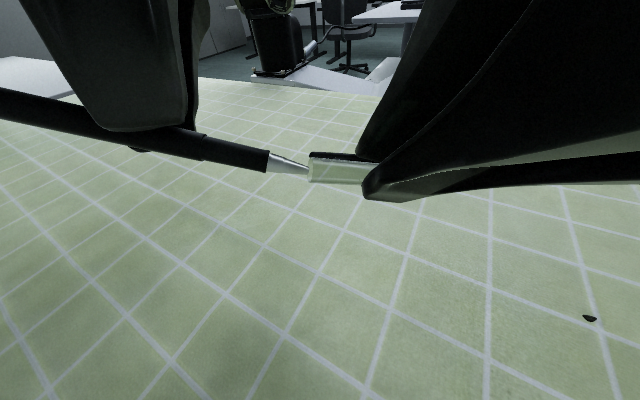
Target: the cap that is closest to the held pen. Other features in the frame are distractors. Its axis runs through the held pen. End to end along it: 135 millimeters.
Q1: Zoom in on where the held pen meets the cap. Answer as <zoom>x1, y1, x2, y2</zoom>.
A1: <zoom>230, 110, 330, 210</zoom>
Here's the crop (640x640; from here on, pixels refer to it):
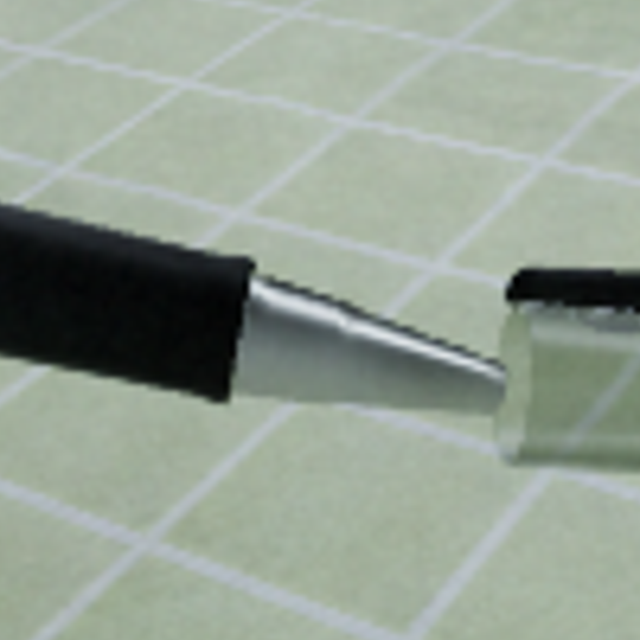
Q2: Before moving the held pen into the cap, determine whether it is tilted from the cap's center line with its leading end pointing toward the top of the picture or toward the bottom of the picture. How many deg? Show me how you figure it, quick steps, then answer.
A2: Leading end at x=502, y=390
20 mm back along its center line: x=158, y=314
If it were straight, that would be at x=152, y=365
The difference has a component of 51.8 px toward the top of the picture
At about 18.11 px/mm, that's 51.8 / 18.11 = 2.9 mm
Its back end leans asin(2.9 / 20) = 8° that way, so its leading end points toward the bottom of the picture
Answer: down, 8°
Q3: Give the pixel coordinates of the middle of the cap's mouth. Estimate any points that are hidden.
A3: x=511, y=385
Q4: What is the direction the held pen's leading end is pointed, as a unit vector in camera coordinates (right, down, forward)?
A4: [0.95, 0.18, 0.24]
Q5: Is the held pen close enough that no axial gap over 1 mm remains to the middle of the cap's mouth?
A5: yes
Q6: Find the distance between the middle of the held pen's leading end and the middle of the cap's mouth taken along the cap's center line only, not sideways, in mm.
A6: 0.5 mm
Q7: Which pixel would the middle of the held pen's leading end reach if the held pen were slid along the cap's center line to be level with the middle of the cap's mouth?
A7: x=510, y=391
